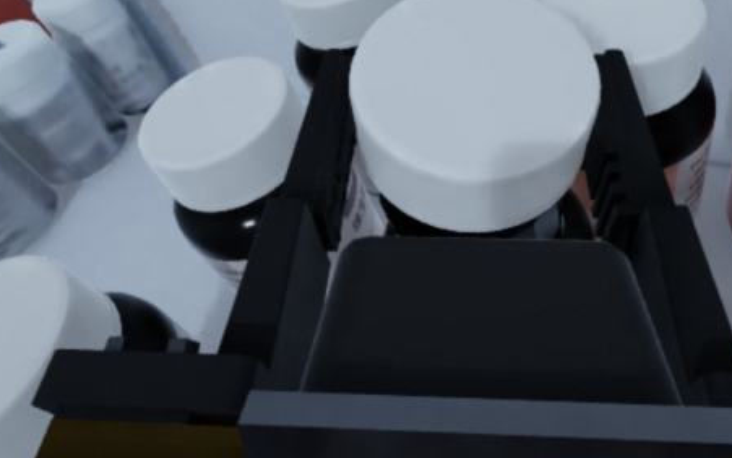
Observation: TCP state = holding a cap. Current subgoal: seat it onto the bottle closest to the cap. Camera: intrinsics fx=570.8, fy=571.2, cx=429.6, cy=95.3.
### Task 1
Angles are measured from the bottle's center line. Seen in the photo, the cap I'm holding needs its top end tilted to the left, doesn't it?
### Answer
Yes
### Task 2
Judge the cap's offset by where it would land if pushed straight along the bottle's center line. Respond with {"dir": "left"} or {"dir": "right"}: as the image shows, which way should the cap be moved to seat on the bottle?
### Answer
{"dir": "left"}
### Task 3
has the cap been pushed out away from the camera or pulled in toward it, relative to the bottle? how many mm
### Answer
pulled in toward the camera, 1.4 mm
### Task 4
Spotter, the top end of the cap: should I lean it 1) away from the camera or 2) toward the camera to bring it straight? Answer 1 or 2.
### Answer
1
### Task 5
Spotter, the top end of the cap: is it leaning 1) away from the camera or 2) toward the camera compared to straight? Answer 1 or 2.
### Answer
2
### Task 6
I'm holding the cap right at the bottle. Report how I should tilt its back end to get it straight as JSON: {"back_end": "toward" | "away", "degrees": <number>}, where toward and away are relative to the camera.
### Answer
{"back_end": "away", "degrees": 12}
